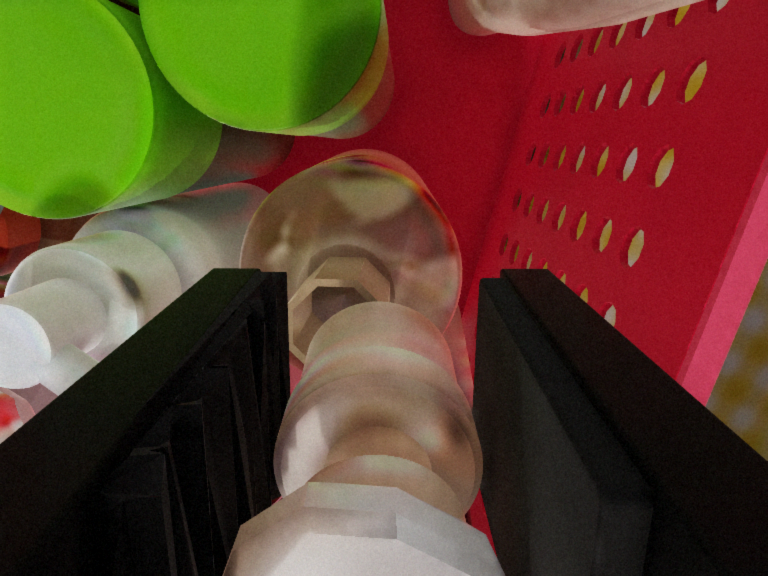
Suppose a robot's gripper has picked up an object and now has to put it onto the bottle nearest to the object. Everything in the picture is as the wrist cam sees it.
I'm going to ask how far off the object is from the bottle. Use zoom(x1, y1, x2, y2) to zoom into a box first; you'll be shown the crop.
zoom(140, 106, 610, 576)
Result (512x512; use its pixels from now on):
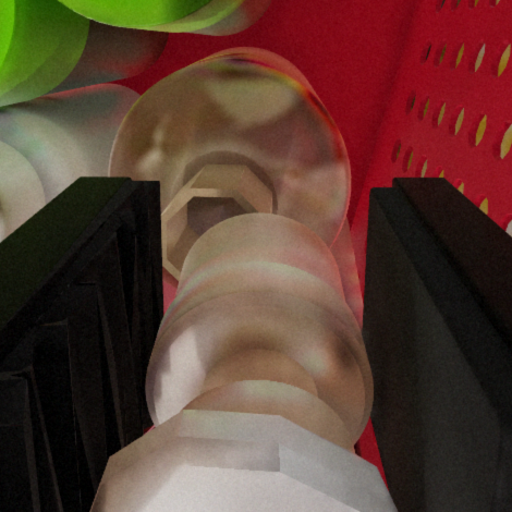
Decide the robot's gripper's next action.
Tilt the object's tail end 4° toward the camera, pivoting on its leading end. Shift the object 8.9 mm left. Then push it straight on.
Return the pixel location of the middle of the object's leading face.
(260, 288)
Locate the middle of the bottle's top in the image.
(213, 243)
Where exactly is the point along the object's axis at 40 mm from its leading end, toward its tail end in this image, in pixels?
(245, 500)
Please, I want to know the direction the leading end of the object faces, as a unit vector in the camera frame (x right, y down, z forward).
[0.02, -0.31, 0.95]
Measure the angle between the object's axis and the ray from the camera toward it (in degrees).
27°
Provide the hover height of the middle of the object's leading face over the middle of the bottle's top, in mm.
14.3 mm
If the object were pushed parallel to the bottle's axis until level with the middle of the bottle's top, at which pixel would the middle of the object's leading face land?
(264, 256)
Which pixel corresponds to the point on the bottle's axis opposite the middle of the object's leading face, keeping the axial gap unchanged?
(201, 274)
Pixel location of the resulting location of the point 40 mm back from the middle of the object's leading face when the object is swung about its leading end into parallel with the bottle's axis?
(237, 471)
